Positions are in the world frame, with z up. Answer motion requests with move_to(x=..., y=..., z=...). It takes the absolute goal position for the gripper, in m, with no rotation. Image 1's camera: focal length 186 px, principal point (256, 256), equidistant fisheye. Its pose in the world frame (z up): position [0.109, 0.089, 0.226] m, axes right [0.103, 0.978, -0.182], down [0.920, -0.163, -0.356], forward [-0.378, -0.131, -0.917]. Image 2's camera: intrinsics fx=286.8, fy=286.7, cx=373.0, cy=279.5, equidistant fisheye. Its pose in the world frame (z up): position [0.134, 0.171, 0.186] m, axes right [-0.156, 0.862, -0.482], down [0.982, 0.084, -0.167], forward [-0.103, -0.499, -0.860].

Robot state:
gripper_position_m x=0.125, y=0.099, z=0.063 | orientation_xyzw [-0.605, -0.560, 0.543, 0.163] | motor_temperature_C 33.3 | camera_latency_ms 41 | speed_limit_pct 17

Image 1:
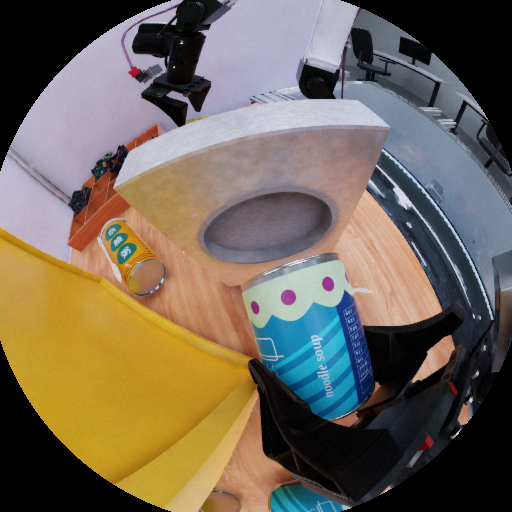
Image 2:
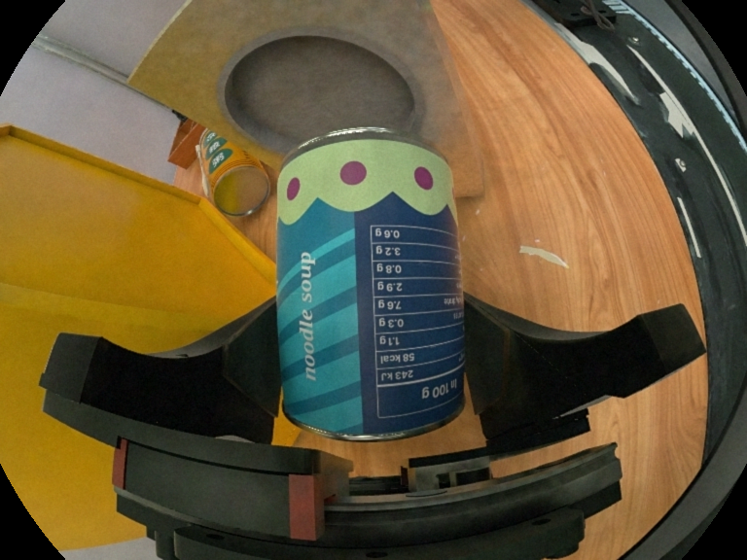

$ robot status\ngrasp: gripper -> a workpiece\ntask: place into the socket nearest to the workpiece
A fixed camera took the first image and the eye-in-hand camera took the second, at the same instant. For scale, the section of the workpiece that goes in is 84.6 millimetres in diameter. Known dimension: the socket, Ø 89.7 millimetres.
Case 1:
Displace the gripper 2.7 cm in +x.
move_to(x=0.152, y=0.099, z=0.063)

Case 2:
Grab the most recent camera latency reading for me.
41 ms
